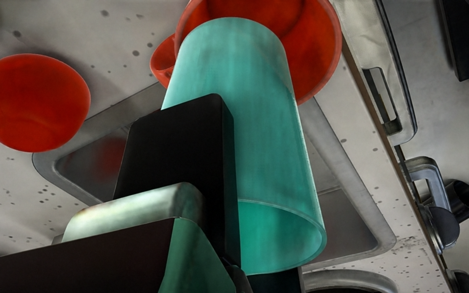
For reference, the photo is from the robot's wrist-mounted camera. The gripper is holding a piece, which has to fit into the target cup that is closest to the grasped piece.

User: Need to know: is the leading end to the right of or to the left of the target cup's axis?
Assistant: left
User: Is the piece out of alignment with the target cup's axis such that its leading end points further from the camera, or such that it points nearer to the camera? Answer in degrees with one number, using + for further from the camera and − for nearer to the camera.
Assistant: -6
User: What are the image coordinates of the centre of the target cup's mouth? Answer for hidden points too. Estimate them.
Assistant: [257, 56]
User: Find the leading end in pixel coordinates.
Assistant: [232, 61]
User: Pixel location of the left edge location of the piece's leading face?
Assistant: [178, 62]
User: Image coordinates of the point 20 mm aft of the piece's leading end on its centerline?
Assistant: [230, 105]
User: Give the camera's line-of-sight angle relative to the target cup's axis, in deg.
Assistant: 34°
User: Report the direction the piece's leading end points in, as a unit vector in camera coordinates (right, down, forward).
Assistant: [0.02, -0.81, 0.59]
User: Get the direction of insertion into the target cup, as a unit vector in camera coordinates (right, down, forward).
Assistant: [0.02, -0.74, 0.67]
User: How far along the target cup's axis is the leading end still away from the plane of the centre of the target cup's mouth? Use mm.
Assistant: 3.8 mm
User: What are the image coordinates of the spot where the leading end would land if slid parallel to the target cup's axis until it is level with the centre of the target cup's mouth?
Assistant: [232, 55]
